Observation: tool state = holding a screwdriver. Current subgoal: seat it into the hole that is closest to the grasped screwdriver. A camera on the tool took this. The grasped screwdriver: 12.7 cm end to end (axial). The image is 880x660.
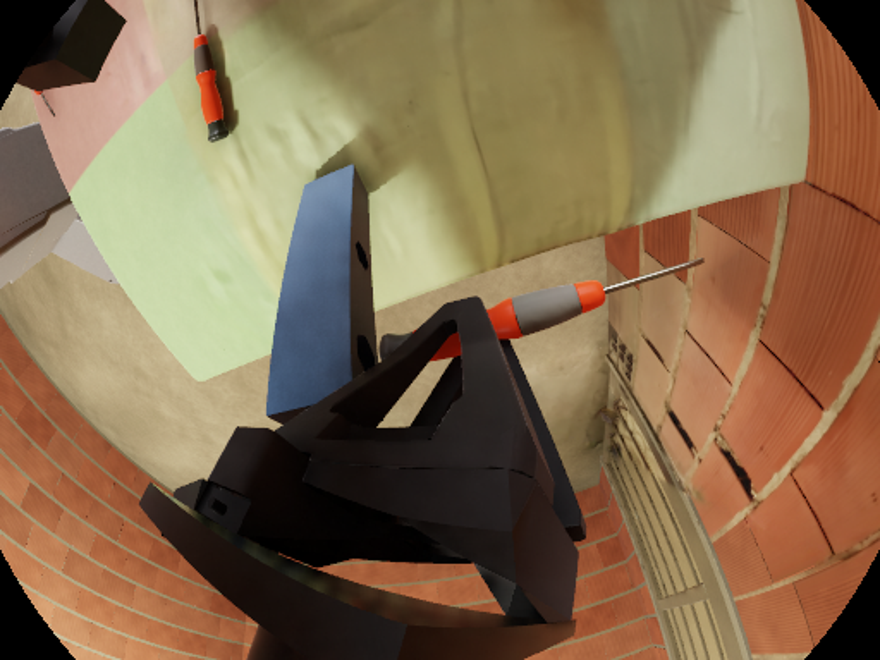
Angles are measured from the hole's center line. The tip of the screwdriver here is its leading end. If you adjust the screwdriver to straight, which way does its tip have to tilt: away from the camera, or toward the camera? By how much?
Toward the camera, 12 degrees

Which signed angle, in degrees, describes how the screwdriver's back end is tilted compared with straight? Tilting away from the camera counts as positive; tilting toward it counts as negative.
-12°

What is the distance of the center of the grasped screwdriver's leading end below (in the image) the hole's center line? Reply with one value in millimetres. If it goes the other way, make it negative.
2

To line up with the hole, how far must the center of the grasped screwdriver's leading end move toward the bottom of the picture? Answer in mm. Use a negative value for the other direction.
-2

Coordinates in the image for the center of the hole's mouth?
[366, 355]

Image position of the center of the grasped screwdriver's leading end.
[386, 355]

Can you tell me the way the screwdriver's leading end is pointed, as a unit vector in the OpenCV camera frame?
[-0.91, 0.28, 0.31]

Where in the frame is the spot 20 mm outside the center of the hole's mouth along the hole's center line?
[413, 341]

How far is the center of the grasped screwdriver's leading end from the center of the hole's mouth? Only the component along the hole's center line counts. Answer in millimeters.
8 mm

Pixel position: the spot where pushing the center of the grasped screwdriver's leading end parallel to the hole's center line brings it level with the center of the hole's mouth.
[368, 361]

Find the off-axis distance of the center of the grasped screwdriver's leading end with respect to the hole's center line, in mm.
2
